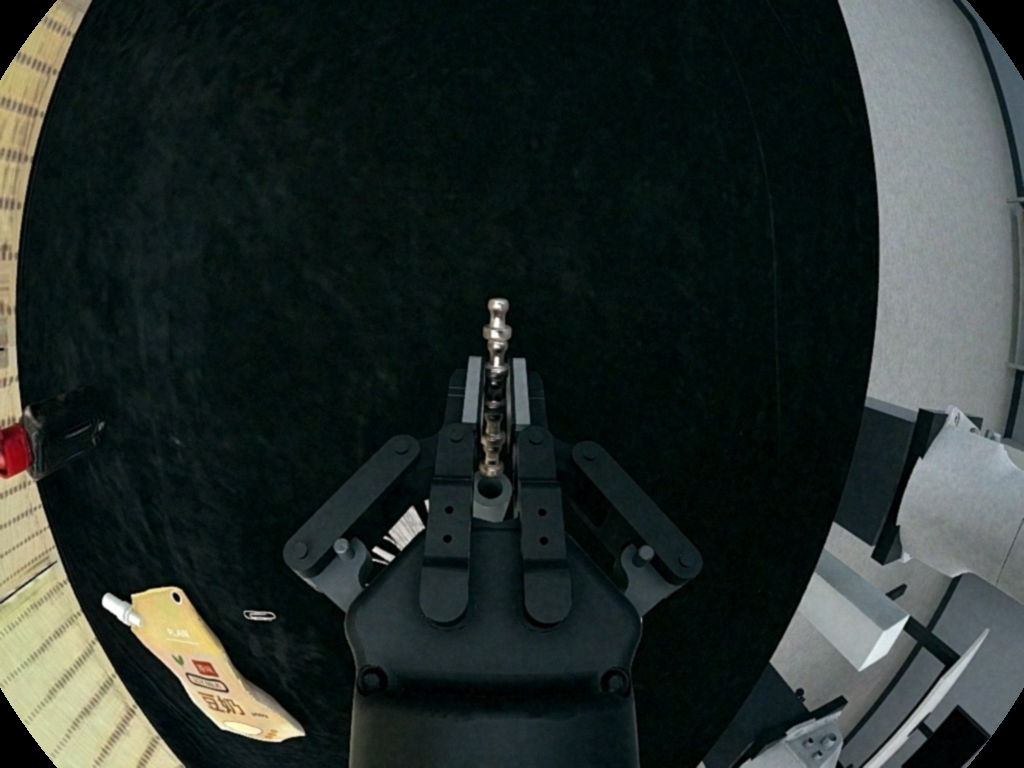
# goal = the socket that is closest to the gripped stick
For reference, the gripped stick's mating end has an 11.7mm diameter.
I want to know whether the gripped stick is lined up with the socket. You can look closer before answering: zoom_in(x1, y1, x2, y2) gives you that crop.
zoom_in(430, 360, 580, 510)
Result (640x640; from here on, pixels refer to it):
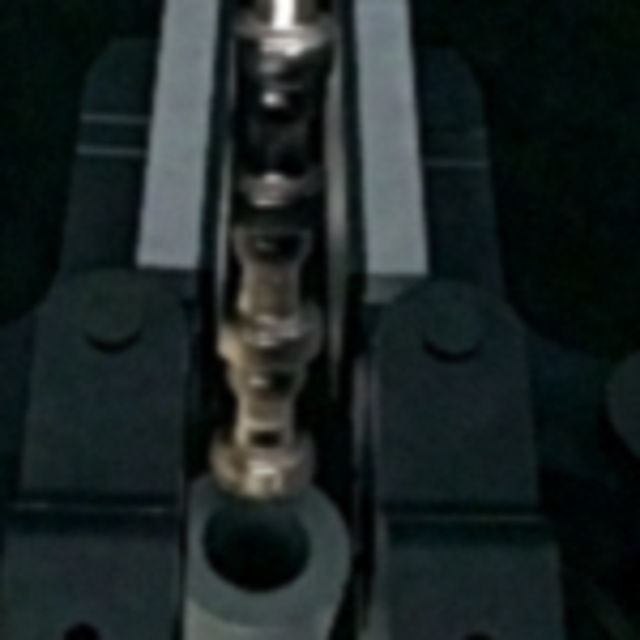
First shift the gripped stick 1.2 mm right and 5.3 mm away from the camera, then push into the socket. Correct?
No. That move goes the wrong way. Tilt the gripped stick's back end 10° right and 22° toward the camera, pivoting on its leading end. Shift the gripped stick 1.2 mm right and 5.3 mm toward the camera. Then push it straight in.
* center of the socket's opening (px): [256, 544]
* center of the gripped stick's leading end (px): [262, 475]
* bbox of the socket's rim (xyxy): [202, 497, 310, 592]
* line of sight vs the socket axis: 31°
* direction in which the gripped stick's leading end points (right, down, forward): [-0.05, 0.93, 0.37]
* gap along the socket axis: 6.2 mm
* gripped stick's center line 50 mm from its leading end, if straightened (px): [335, 177]
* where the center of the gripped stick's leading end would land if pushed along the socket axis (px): [255, 503]
